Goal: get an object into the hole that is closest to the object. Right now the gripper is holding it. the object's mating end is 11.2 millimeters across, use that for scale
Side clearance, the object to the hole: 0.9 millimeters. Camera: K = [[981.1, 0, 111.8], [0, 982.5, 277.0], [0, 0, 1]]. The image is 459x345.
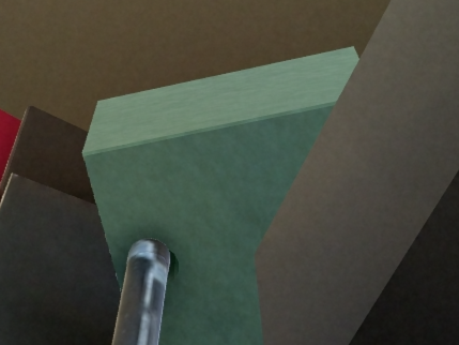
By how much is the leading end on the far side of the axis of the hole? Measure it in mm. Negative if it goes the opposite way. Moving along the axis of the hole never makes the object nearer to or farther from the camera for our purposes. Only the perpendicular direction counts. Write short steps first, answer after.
Leading end at [149, 253], hole at [155, 266]
Gap along the axis ≈ 3.4 mm
Pushed straight in, it lands at [150, 248]
Its miss has a component of 17.6 px nearer to the camera
Scale that way ≈ 3.27 px/mm
Offset = 17.6 / 3.27 = 5.4 mm
Final answer: -5.4
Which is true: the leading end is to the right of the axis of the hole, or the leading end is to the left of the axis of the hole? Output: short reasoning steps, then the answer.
Leading end at [149, 253], hole at [155, 266]
Gap along the axis ≈ 3.4 mm
Pushed straight in, it lands at [150, 248]
Its miss has a component of 6.7 px to the left
Scale that way ≈ 3.69 px/mm
Offset = 6.7 / 3.69 = 1.8 mm
Final answer: Left
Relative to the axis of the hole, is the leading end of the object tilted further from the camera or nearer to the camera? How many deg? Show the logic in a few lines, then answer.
If it were straight, the object would be seen about 28° from end-on
It's seen about 36° from end-on
Its back end leans 36 - 28 = 8° further from the camera, so its leading end points nearer to the camera
Final answer: Nearer, 8 deg
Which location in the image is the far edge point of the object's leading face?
[148, 270]
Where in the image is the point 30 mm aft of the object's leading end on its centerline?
[138, 325]
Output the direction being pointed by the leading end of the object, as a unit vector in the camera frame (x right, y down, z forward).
[0.12, -0.60, 0.79]
